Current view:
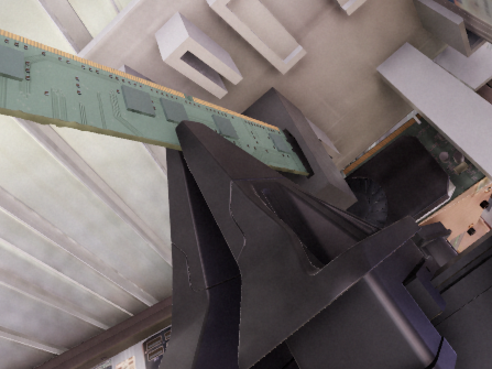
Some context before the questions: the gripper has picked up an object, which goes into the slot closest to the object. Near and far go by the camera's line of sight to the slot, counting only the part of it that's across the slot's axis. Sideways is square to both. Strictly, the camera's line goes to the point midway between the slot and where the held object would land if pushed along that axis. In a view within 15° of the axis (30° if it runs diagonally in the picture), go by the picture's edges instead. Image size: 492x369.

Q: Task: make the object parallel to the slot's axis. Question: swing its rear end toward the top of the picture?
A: yes

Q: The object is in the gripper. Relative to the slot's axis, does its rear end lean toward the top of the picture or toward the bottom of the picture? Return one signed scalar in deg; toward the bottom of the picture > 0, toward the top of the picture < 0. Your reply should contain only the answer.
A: +10

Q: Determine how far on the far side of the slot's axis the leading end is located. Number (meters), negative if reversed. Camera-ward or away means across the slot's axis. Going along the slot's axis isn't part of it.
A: +0.0001
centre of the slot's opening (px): (296, 152)
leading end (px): (293, 150)
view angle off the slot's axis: 38°
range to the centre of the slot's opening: 18.1 cm
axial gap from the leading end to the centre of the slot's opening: 0.0022 m
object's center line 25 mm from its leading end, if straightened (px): (265, 131)
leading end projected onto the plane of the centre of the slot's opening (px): (295, 152)
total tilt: 11°
